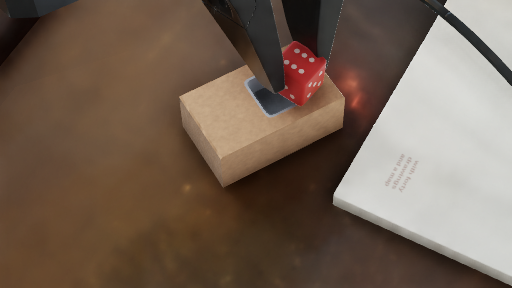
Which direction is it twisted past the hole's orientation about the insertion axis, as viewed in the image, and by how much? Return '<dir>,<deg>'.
counterclockwise,23
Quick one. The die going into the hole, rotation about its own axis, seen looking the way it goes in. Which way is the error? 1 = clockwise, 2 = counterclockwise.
2
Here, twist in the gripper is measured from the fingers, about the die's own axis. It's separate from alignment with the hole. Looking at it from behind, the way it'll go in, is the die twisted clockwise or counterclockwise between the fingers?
counterclockwise
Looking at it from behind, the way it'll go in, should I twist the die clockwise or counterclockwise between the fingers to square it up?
clockwise
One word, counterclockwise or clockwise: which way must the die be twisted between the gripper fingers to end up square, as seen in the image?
clockwise
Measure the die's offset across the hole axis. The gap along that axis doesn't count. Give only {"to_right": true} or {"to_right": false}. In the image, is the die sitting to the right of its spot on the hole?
{"to_right": true}
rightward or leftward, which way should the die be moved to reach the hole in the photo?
leftward
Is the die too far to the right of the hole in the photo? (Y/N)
Y
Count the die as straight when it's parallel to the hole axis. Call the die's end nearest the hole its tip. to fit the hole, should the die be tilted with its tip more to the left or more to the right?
right
